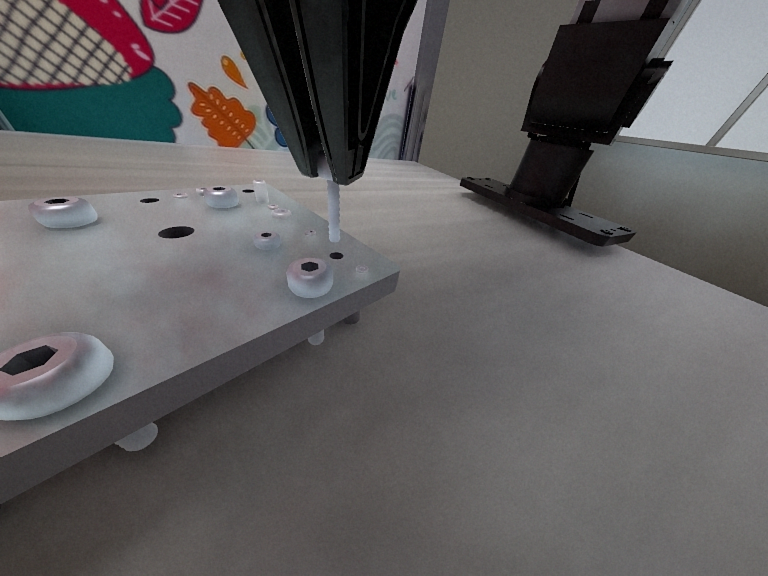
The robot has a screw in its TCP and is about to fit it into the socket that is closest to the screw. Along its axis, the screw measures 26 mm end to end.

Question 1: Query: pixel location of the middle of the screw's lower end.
[334, 240]
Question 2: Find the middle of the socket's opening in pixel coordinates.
[336, 255]
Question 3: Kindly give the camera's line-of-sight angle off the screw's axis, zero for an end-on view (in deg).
64.1°
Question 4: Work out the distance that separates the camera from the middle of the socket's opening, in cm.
8.2 cm
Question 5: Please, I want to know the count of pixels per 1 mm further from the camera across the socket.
1.4
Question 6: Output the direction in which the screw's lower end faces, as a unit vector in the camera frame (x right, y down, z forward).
[-0.11, 0.79, 0.60]
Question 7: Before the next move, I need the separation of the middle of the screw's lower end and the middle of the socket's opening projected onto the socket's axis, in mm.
7.1 mm
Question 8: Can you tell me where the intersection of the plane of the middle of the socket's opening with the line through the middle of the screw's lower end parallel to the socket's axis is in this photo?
[334, 258]
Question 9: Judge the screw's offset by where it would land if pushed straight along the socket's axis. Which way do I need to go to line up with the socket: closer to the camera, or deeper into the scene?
Deeper into the scene.
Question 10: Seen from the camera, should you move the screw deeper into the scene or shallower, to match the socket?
Deeper
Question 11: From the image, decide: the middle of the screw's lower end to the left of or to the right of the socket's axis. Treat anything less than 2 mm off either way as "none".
none
